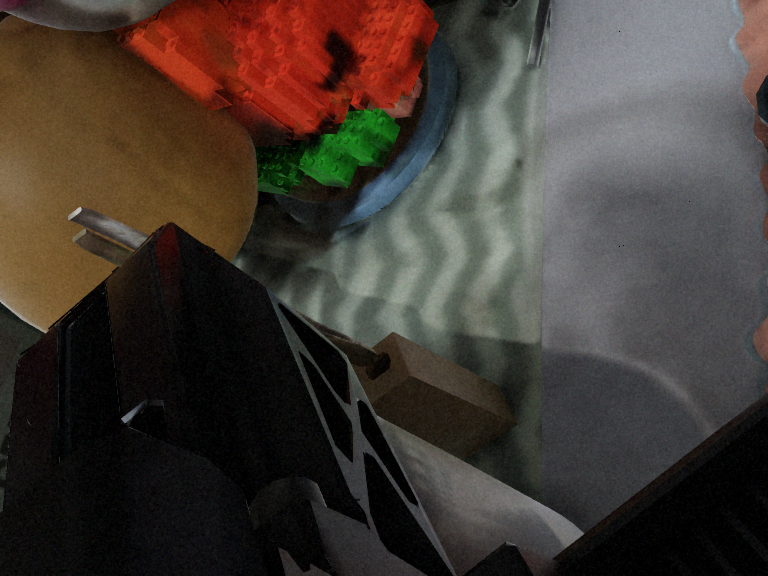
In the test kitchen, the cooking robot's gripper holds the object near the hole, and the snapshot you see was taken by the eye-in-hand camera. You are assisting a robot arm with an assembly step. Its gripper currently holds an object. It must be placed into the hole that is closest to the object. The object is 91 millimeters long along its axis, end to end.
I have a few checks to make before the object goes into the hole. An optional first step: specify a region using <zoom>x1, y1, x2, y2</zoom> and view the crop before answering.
<zoom>270, 280, 420, 430</zoom>
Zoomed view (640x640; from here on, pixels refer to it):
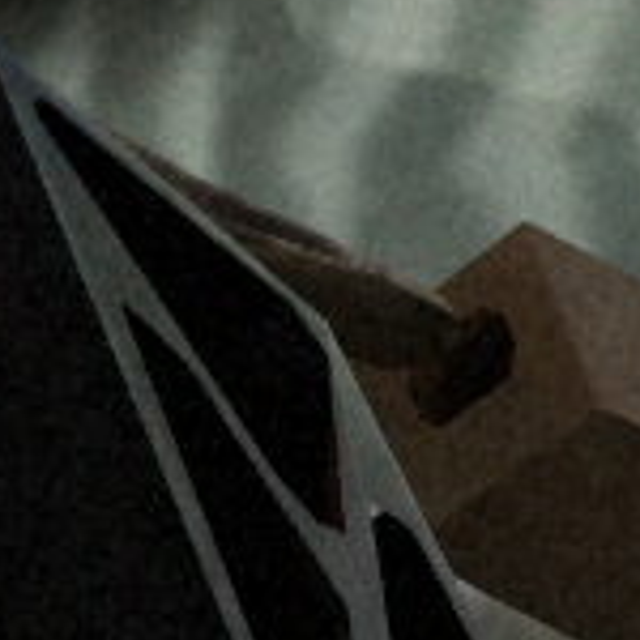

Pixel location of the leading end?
[435, 345]

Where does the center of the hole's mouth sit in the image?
[461, 366]

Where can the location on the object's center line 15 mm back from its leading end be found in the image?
[308, 285]

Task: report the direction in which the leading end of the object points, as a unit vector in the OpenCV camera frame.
[0.44, 0.30, 0.85]

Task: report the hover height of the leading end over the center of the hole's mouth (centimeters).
0.0 cm

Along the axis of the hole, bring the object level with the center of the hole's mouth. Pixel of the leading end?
[440, 347]

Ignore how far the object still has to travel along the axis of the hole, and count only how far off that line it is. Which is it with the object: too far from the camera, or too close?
Too far from the camera, 2 mm.

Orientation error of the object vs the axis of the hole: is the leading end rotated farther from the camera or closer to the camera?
Farther
